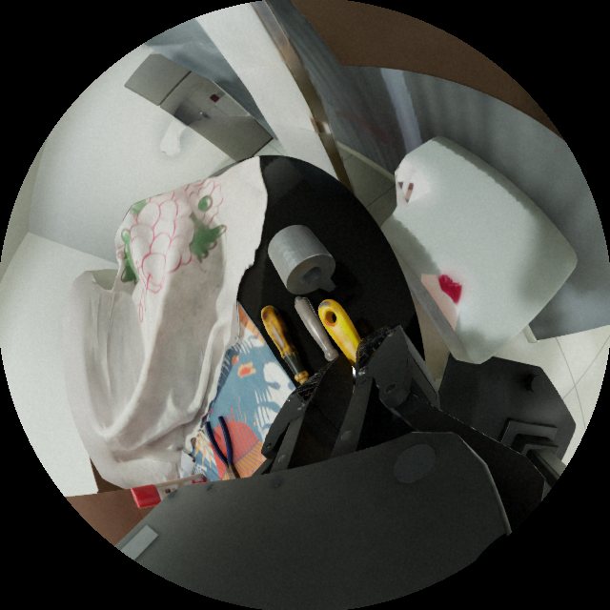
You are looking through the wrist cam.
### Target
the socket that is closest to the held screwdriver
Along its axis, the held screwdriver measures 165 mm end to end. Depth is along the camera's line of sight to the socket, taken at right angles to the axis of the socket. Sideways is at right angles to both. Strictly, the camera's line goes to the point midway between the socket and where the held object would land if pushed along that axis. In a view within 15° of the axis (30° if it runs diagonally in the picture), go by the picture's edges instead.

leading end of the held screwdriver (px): (323, 301)
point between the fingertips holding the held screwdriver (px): (357, 351)
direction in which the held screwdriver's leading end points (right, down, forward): [-0.47, -0.78, 0.41]
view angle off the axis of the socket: 56°
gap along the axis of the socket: 25.5 mm
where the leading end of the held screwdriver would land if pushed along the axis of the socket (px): (308, 278)
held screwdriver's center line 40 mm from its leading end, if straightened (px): (350, 343)
